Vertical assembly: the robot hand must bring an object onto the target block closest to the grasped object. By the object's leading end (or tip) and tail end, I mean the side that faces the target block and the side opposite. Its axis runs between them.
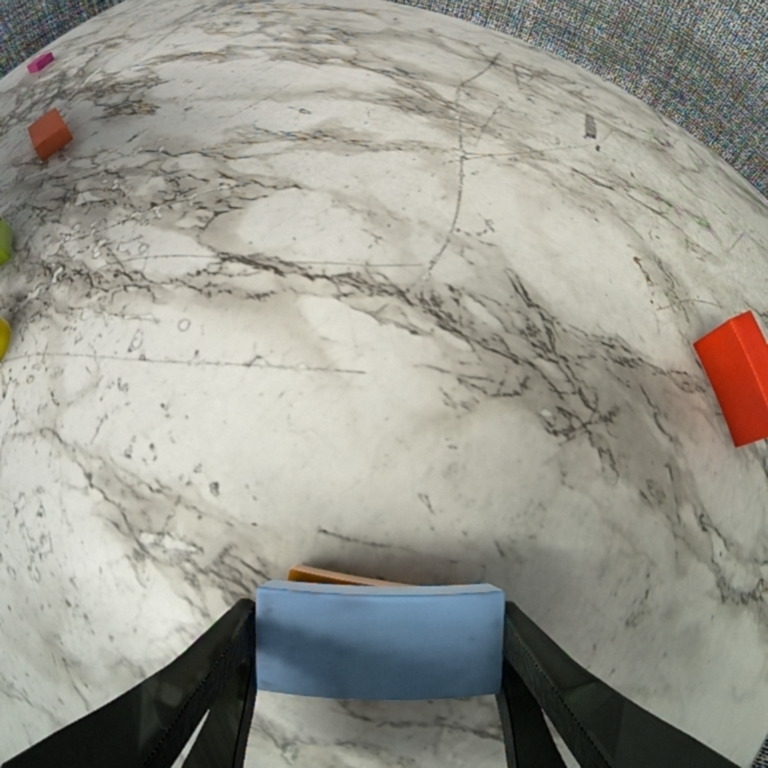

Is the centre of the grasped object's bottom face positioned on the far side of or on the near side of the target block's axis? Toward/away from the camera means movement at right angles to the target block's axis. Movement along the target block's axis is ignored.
Near side
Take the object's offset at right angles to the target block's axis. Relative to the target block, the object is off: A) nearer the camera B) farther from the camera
A
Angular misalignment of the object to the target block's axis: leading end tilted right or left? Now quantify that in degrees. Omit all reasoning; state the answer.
Right, 4 deg
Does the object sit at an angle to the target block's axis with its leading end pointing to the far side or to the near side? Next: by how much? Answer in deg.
Far side, 1 deg
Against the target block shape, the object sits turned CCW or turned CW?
CCW
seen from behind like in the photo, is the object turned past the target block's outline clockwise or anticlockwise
anticlockwise
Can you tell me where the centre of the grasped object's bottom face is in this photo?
[379, 634]
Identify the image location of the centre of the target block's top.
[378, 632]
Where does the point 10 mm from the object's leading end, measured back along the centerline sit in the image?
[379, 645]
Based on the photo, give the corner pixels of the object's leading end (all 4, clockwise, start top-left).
[271, 579], [489, 582], [486, 675], [270, 671]
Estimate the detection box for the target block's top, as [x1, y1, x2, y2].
[272, 567, 482, 683]
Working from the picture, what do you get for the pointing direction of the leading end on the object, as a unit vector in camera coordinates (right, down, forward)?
[-0.01, 0.35, 0.94]
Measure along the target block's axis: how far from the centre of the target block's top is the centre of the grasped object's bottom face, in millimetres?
7.8 mm
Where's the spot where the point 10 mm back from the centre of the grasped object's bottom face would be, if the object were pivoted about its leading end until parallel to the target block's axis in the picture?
[382, 645]
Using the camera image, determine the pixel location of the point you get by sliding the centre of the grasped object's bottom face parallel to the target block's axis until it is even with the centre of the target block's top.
[377, 627]
